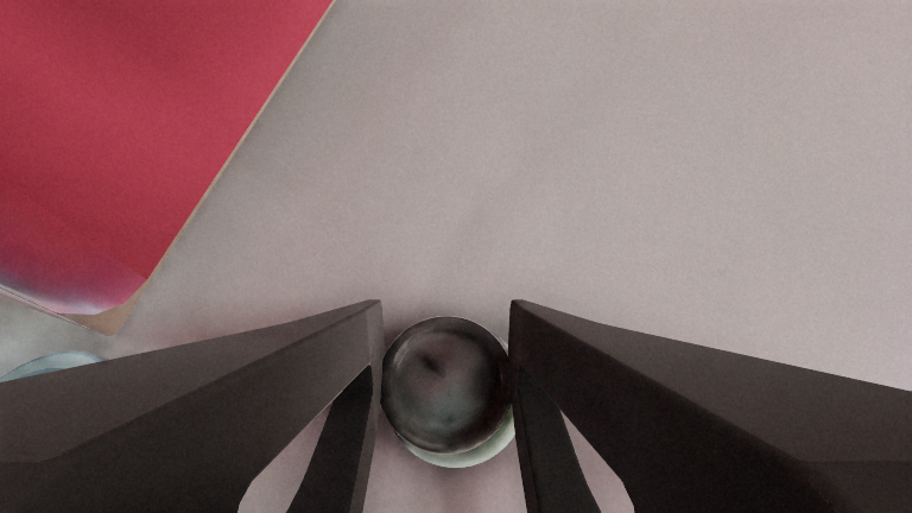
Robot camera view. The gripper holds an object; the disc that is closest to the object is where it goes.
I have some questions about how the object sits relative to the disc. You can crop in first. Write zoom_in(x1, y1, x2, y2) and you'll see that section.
zoom_in(270, 203, 580, 513)
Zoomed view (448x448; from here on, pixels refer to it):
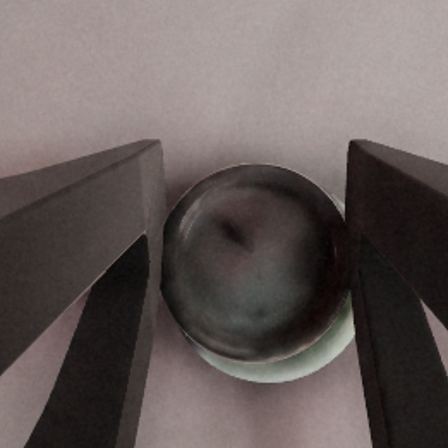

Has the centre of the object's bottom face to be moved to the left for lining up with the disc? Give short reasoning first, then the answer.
Leading end at (255, 259), disc at (268, 268)
Gap along the axis ≈ 3.7 mm
Pushed straight on, it lands at (255, 264)
Its miss has a component of 13.1 px to the left
Scale that way ≈ 6.96 px/mm
Offset = 13.1 / 6.96 = 1.9 mm
So: no

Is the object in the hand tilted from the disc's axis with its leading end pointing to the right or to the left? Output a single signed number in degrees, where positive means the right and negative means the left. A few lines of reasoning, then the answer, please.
Leading end at (255, 259)
10 mm back along its center line: (254, 241)
If it were straight, that would be at (255, 244)
The difference has a component of 0.7 px to the left
At about 7.92 px/mm, that's 0.7 / 7.92 = 0.1 mm
Its top leans asin(0.1 / 10) = 1° that way, so its leading end points to the right
So: +1

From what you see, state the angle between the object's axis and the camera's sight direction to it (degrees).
13

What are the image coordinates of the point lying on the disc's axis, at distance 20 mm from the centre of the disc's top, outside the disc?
(270, 236)

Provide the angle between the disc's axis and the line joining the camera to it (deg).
10

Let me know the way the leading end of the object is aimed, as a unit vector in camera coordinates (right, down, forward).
[0.00, 0.47, 0.88]
